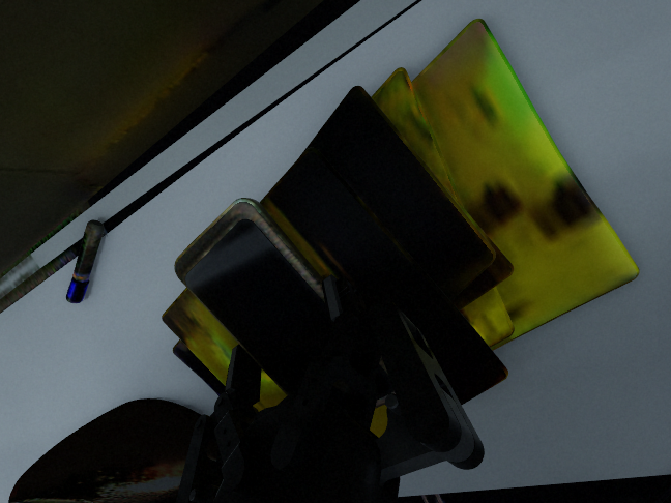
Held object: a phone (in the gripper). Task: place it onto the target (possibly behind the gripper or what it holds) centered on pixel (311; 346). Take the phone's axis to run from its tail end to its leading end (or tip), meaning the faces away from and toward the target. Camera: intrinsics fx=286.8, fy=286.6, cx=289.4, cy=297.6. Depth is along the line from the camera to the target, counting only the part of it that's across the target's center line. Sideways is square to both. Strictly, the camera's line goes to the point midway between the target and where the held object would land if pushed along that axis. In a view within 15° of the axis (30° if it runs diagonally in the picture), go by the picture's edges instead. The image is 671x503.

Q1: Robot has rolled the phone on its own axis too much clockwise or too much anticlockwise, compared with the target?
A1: clockwise
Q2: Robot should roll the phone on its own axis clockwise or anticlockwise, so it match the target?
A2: anticlockwise
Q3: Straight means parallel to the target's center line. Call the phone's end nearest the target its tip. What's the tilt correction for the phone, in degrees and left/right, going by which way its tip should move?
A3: 3° right
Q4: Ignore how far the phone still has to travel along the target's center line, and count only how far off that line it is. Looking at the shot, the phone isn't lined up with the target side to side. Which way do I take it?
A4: Right
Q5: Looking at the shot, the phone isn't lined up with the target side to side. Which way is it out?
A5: Left
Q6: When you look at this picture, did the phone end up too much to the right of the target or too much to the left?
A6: left
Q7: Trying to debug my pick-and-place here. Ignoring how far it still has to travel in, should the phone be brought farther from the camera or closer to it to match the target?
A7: Farther
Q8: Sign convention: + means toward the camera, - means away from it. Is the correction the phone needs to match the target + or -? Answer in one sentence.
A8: The correction is -.
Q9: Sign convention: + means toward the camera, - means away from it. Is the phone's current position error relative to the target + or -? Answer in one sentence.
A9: The error is +.
